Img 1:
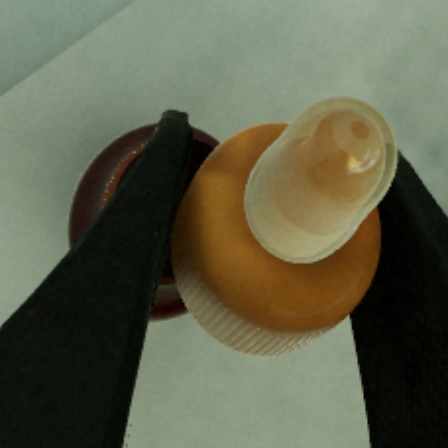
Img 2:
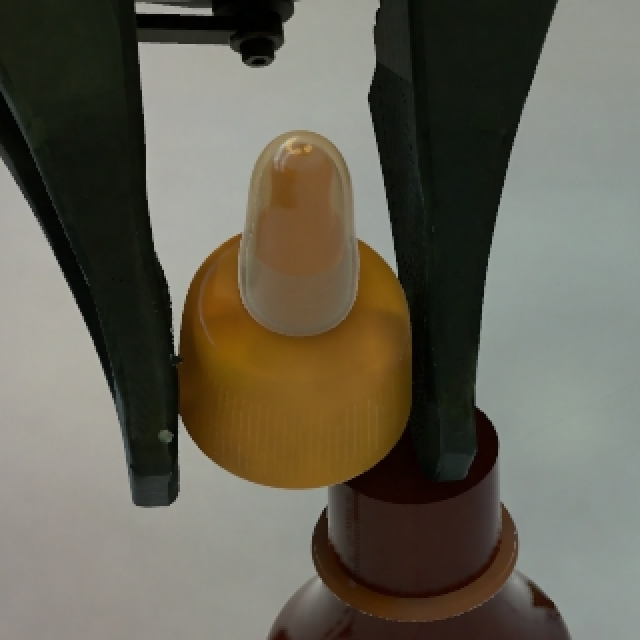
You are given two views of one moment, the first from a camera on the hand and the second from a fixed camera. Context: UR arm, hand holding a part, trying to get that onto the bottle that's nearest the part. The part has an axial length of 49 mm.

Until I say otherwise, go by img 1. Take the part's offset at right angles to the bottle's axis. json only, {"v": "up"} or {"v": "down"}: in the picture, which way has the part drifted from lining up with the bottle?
{"v": "down"}
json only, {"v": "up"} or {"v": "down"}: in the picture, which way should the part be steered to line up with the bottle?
{"v": "up"}
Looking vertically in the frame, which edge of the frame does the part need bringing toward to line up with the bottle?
The top edge
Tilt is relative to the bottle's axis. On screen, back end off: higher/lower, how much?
Higher, 14°
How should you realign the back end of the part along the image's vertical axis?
Tilt it down
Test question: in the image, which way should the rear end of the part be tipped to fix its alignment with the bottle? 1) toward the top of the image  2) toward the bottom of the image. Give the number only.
2
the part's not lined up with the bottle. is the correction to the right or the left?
to the left
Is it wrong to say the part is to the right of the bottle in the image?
No
